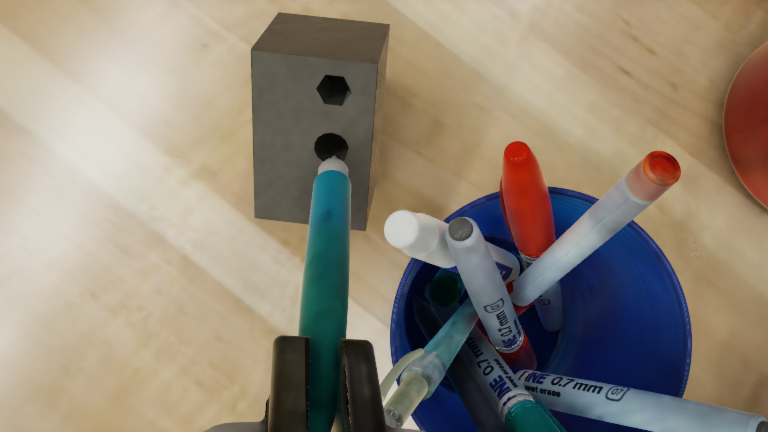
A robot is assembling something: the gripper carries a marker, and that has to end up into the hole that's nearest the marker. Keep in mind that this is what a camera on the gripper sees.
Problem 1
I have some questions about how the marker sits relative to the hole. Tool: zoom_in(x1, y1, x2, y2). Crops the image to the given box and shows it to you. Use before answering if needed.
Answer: zoom_in(290, 120, 400, 230)
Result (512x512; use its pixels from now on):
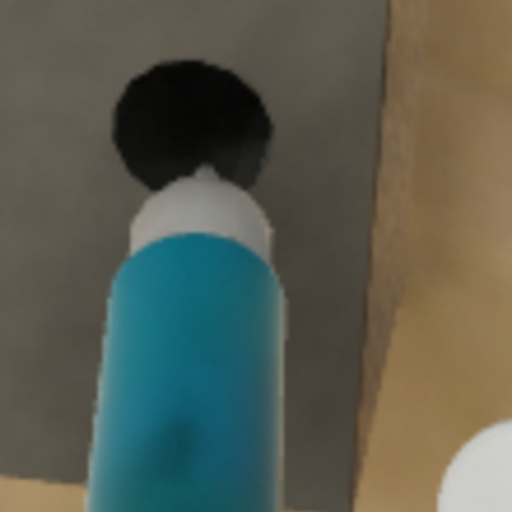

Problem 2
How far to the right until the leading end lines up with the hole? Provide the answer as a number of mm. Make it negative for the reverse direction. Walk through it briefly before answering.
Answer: Leading end at [206, 170], hole at [192, 133]
Gap along the axis ≈ 5.2 mm
Pushed straight in, it lands at [218, 133]
Its miss has a component of 24.7 px to the right
Scale that way ≈ 15.43 px/mm
Offset = 24.7 / 15.43 = 1.6 mm
=> -1.6

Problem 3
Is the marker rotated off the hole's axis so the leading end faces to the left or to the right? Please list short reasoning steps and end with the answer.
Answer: Leading end at [206, 170]
30 mm back along its center line: [187, 457]
If it were straight, that would be at [123, 415]
The difference has a component of 74.1 px to the right
At about 17.77 px/mm, that's 74.1 / 17.77 = 4.2 mm
Its rear end leans asin(4.2 / 30) = 8° that way, so its leading end points to the left
=> left

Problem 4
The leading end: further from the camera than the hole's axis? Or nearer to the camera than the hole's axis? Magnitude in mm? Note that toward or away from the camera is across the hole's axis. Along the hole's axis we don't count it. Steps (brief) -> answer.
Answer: Leading end at [206, 170], hole at [192, 133]
Gap along the axis ≈ 5.2 mm
Pushed straight in, it lands at [218, 133]
Its miss has a component of 8.5 px nearer to the camera
Scale that way ≈ 13.55 px/mm
Offset = 8.5 / 13.55 = 0.6 mm
=> 0.6 mm nearer

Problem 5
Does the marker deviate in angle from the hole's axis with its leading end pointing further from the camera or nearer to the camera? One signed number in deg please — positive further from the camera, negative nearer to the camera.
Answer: -3

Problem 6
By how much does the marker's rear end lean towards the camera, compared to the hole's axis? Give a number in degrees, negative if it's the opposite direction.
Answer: -3
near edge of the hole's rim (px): [216, 64]
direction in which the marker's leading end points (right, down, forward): [-0.02, -0.61, 0.79]
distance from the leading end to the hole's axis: 1.7 mm
